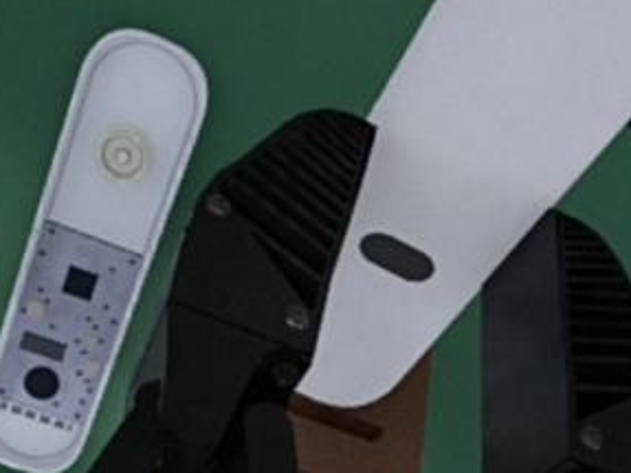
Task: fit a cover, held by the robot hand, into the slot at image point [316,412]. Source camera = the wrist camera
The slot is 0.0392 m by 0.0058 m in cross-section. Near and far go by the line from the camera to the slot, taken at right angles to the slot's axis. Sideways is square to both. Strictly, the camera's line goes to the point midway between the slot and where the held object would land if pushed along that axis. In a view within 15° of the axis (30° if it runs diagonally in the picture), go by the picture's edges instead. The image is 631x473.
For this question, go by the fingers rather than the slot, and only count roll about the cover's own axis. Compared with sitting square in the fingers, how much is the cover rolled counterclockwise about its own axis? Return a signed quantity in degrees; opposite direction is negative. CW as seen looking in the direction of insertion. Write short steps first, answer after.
Across its leading end, its midline runs from [263, 371] to [333, 404]
Square in the fingers, that would run from [262, 374] to [334, 401]
So it's rolled about 6° clockwise
Answer: -6

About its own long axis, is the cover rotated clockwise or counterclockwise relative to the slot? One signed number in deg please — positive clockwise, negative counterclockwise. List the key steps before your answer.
Across its leading end, its midline runs from [263, 371] to [333, 404]
Matched to the slot, that would run from [262, 374] to [334, 401]
So it's rolled about 6° clockwise
Answer: 6

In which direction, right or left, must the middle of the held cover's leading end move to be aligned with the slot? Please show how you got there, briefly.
Leading end at [298, 388], slot at [316, 412]
Gap along the axis ≈ 3.9 mm
Pushed straight in, it lands at [293, 395]
Its miss has a component of 28.3 px left
Scale that way ≈ 3.81 px/mm
Offset = 28.3 / 3.81 = 7.4 mm
Answer: right

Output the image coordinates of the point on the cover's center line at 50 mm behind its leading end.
[381, 273]

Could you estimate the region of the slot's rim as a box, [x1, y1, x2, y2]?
[247, 378, 384, 441]

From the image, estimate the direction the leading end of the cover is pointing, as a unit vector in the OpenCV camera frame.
[-0.38, 0.49, 0.79]

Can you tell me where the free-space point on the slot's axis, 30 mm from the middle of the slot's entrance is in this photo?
[362, 351]

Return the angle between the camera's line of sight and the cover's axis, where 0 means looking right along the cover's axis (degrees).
38 deg

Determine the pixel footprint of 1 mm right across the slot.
3.8

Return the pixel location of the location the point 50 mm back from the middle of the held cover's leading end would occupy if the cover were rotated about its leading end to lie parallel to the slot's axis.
[380, 272]
